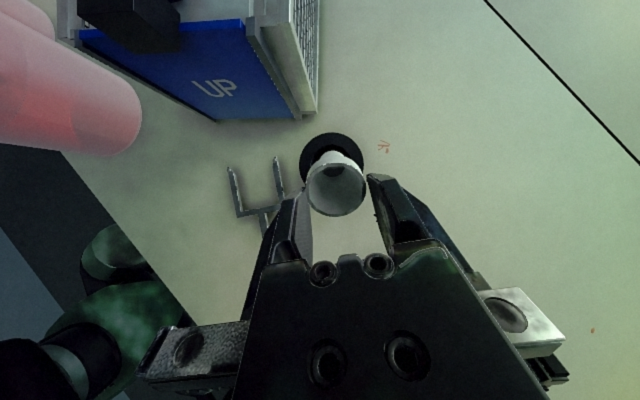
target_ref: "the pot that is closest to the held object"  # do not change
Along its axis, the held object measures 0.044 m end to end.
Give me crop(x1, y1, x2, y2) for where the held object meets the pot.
crop(260, 100, 390, 230)
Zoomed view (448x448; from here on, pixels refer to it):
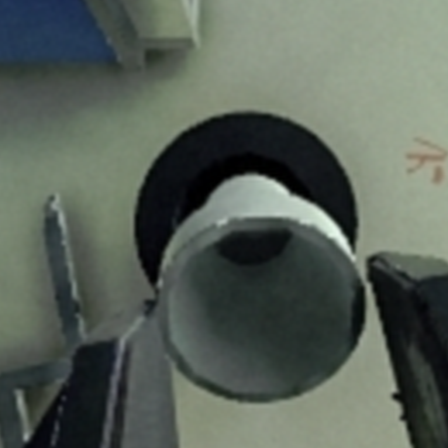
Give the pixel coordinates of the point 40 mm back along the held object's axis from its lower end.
(258, 304)
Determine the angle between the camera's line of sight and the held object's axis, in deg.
19°
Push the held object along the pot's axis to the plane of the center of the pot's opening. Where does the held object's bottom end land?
(251, 226)
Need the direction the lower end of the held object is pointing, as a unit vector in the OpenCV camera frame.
[0.02, -0.49, 0.87]
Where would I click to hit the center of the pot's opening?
(244, 224)
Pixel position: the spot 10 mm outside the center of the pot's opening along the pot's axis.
(241, 217)
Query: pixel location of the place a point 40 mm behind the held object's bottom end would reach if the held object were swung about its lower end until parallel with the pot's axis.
(238, 183)
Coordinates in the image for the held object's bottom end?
(249, 221)
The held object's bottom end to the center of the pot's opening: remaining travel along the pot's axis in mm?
Can't tell exactly from nearly end-on: about 0 to 13 mm. A look from the side would settle it.
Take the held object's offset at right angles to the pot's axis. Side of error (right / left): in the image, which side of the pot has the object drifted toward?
Right
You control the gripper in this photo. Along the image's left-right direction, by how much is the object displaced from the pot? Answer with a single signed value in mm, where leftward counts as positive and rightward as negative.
-1.6 mm
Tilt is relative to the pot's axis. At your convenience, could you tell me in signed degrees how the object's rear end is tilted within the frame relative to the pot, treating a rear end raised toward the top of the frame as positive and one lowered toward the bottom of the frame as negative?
-27°
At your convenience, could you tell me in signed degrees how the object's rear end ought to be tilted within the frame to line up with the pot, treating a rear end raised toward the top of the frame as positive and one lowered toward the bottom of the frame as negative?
+27°
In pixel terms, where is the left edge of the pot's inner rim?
(176, 225)
